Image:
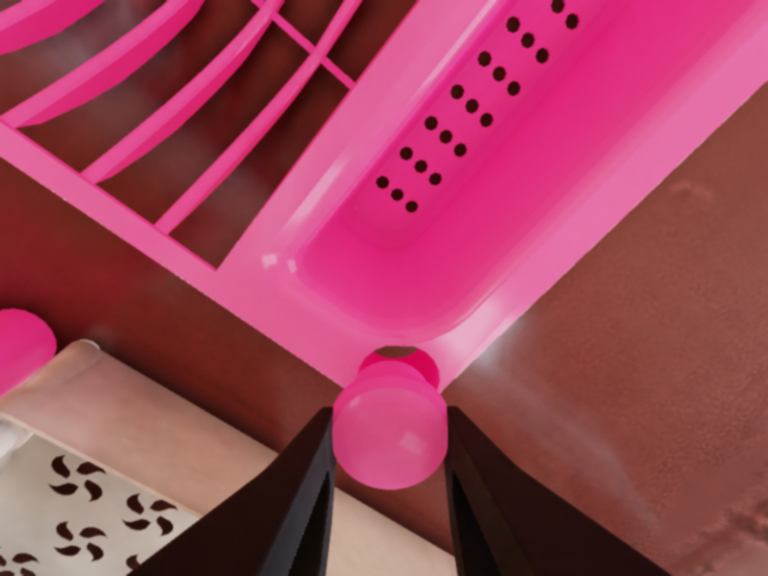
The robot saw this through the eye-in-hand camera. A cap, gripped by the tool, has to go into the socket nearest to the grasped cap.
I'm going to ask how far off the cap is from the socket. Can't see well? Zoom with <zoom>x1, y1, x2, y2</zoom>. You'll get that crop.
<zoom>280, 310, 450, 480</zoom>
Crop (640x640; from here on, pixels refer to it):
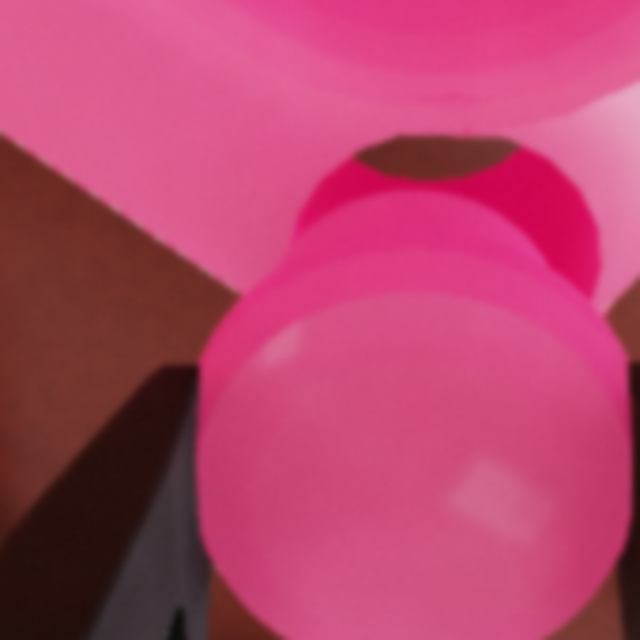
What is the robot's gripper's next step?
Tilt the cap's tail end 7.1 degrees further from the camera, pivoting on its leading end. Shift the cap 3 mm to the right. Then slide it straight in.
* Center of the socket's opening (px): [445, 260]
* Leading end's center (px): [412, 329]
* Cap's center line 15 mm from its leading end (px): [414, 445]
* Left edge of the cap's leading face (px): [261, 337]
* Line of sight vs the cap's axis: 28.9 degrees
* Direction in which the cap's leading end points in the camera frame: [0.01, -0.27, 0.96]
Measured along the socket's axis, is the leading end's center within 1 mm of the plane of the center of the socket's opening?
No
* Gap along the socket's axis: 9 mm
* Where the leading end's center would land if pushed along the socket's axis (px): [409, 261]
